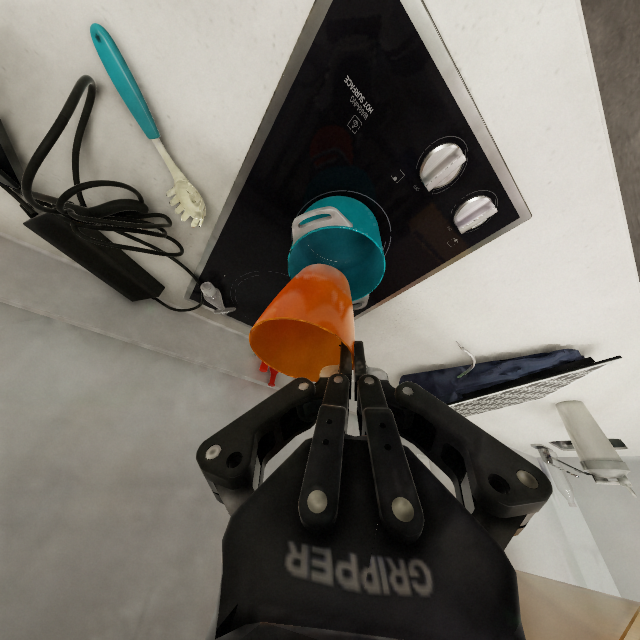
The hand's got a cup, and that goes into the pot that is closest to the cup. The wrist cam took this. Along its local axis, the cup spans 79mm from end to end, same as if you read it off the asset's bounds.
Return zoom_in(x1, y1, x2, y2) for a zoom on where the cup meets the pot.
zoom_in(210, 140, 520, 450)
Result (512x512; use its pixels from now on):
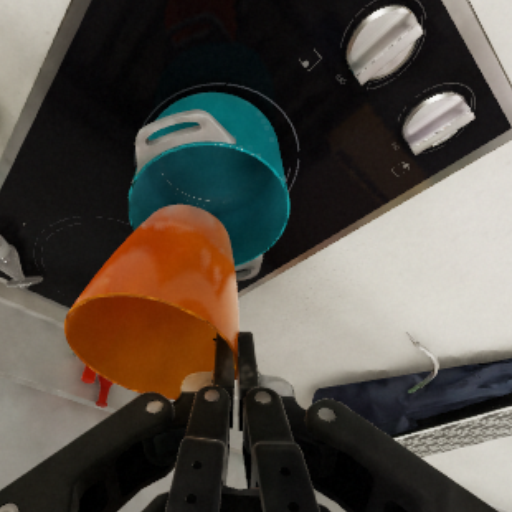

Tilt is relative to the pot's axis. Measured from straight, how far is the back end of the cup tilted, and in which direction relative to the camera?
5°, toward the camera

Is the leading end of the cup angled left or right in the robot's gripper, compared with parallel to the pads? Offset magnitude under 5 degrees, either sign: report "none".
Right

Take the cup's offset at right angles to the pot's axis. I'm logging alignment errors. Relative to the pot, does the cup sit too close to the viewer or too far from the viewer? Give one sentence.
It sits too close to the viewer.

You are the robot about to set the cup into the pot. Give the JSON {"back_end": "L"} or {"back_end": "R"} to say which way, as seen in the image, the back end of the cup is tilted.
{"back_end": "L"}

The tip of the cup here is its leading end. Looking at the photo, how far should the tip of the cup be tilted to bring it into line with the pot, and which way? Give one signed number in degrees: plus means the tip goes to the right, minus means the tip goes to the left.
-8°
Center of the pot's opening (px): [206, 217]
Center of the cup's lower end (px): [186, 241]
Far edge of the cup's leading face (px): [184, 272]
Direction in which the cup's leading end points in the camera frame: [0.22, -0.73, 0.65]
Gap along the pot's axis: 50.1 mm
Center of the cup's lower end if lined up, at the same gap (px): [203, 270]
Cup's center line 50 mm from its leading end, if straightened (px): [179, 313]
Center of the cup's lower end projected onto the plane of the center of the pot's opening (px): [192, 187]
